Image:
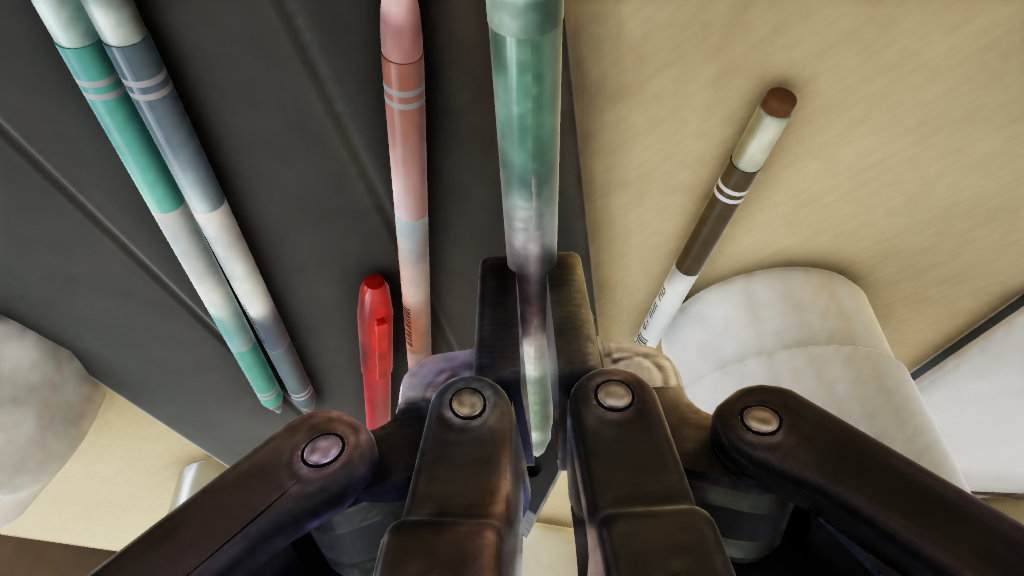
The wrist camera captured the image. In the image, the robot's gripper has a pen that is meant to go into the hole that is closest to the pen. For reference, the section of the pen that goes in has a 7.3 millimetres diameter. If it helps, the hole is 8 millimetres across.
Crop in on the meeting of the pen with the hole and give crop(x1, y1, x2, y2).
crop(480, 400, 590, 510)
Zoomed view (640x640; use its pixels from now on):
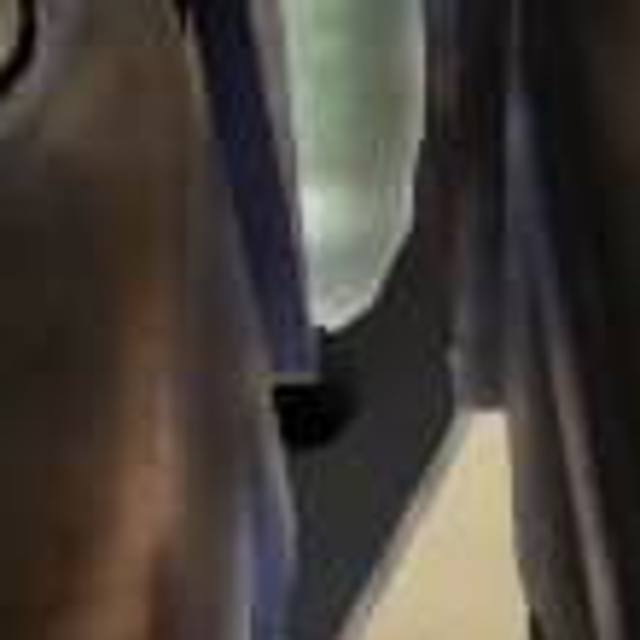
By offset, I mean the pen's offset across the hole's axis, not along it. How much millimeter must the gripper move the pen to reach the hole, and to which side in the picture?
1 mm to the left
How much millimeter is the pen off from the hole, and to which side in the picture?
1 mm to the right
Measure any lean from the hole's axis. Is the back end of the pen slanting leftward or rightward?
It slants leftward.
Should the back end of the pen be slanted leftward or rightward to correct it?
It should be slanted rightward.
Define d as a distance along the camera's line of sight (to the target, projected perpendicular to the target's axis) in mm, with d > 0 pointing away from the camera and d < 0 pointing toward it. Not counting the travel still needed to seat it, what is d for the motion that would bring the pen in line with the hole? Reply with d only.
3
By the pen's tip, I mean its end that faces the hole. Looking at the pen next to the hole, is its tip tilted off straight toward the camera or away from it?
Its tip is tilted off away from the camera.
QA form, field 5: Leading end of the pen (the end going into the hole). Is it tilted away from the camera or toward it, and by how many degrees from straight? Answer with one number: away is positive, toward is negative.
3°
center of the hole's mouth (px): (294, 382)
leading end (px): (332, 317)
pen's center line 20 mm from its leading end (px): (328, 171)
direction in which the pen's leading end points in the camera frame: [0.04, 0.59, 0.81]
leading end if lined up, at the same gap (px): (327, 269)
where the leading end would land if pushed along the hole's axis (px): (298, 427)
